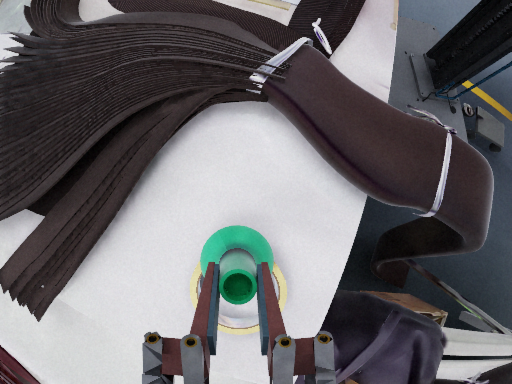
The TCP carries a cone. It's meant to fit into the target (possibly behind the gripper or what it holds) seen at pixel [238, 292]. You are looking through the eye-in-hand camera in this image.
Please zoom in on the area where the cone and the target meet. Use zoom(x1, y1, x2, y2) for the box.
zoom(130, 160, 340, 370)
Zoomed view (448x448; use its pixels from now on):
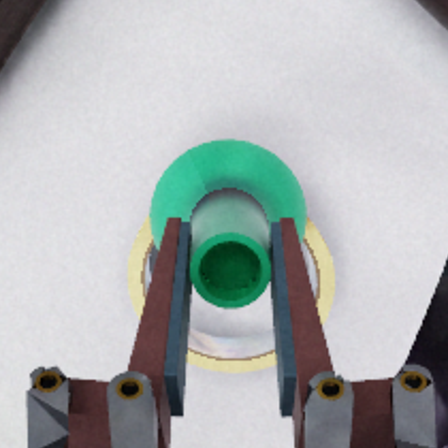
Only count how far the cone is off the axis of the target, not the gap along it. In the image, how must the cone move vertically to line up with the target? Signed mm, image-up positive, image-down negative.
-32.2 mm
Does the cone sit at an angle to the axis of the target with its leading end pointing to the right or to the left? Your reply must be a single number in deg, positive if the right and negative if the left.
-4
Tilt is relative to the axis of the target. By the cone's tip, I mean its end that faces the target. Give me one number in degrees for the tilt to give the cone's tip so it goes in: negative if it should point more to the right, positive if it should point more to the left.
-4°
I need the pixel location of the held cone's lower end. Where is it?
(228,216)
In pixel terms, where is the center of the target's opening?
(230,283)
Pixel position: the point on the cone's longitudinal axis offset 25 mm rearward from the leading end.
(229,228)
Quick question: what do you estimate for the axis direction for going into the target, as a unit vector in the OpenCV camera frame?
[-0.02, 0.08, 1.00]
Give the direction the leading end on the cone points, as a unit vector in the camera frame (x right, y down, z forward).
[-0.08, 0.07, 0.99]
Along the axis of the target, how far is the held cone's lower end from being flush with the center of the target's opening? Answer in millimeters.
Can't tell exactly at this size: probably 0 to 20 mm. A closer look would help.
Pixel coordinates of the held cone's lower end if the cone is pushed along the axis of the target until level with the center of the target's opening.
(228,215)
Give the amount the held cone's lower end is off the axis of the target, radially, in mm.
32.2 mm
